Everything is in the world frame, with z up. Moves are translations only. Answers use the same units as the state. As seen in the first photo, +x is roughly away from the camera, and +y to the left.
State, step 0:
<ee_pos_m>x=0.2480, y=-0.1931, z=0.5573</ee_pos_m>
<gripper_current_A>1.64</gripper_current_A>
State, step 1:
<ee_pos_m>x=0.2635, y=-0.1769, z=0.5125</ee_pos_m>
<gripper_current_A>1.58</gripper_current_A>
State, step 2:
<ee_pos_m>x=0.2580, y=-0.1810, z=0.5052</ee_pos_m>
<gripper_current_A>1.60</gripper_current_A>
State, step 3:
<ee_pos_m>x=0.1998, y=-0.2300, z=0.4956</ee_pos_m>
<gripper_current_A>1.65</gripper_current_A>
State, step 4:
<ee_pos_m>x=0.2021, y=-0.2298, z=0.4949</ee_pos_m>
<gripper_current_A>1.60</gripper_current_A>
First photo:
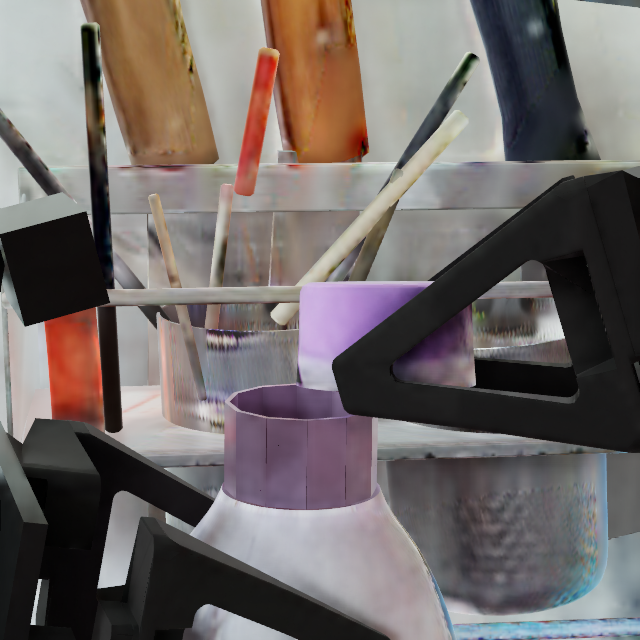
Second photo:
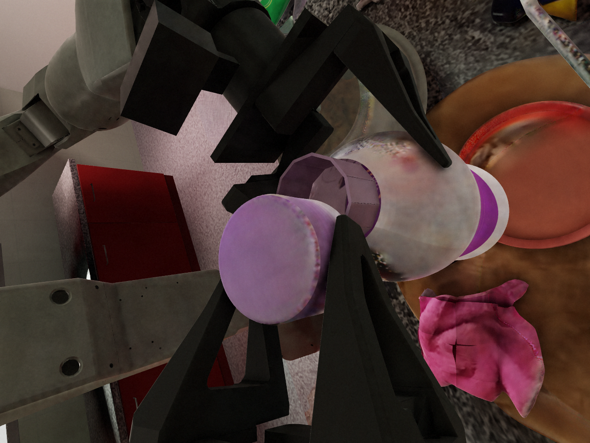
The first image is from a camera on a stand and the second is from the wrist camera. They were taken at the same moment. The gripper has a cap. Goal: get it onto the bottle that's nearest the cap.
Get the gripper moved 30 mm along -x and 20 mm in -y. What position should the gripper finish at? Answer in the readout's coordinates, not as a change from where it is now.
x=0.1721, y=-0.2498, z=0.4949
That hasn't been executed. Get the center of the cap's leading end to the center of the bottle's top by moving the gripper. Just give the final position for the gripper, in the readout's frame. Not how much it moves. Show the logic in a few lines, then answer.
Now at x=0.2021, y=-0.2298, z=0.4949
Move by x=0.0066, y=0.0231, z=-0.0062
x: 0.2021 + 0.0066 = 0.2087
y: -0.2298 + 0.0231 = -0.2067
z: 0.4949 - 0.0062 = 0.4887
Final answer: x=0.2087, y=-0.2067, z=0.4887
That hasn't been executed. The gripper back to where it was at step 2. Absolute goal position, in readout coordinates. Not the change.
x=0.2580, y=-0.1810, z=0.5052
